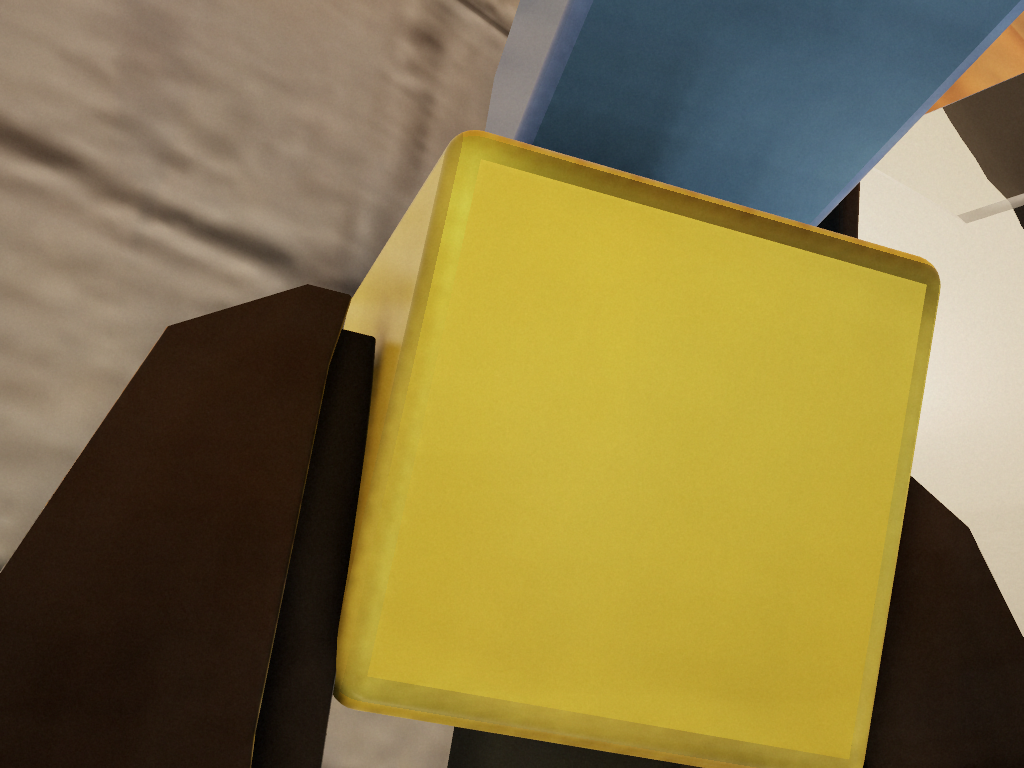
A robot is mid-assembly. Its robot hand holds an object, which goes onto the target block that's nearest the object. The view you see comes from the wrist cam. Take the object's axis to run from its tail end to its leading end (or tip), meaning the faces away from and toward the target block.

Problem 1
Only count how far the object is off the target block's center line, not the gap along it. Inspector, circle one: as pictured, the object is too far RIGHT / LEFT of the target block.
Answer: Left
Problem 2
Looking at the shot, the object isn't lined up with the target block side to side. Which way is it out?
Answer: Left
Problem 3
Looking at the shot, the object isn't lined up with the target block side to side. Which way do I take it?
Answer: Right
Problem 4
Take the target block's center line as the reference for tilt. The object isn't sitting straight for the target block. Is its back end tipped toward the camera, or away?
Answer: Away
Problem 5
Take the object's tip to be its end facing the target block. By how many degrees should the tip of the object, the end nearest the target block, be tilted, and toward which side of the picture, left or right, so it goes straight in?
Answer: 5° to the left
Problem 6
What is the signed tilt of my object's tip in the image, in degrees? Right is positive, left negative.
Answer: 5°
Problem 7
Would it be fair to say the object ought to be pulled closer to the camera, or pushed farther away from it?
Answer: pushed
